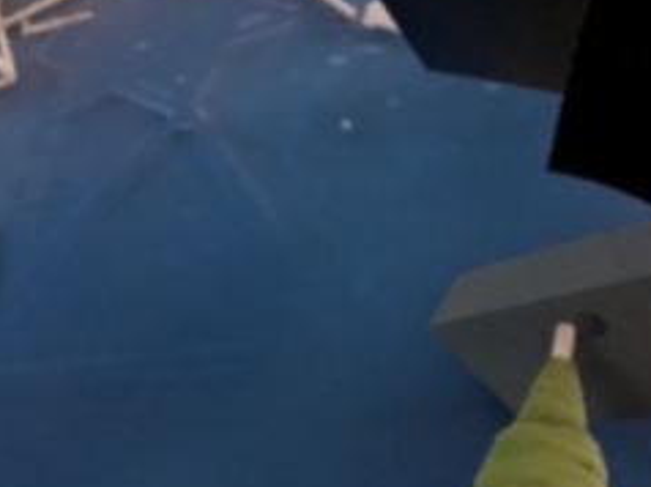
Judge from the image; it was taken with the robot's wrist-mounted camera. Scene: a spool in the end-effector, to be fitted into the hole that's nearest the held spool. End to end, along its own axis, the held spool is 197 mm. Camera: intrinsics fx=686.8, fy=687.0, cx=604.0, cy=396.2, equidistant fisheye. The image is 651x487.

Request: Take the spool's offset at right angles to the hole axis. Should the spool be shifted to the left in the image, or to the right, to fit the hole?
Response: It should be shifted to the right.
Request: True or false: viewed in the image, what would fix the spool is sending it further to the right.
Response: True
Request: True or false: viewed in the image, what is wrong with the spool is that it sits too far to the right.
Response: False
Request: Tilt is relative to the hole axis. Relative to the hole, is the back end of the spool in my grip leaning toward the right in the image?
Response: Yes
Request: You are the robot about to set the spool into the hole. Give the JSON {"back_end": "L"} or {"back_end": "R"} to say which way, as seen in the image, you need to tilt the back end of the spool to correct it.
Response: {"back_end": "L"}
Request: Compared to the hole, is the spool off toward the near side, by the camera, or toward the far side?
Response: Toward the far side, 4 mm.
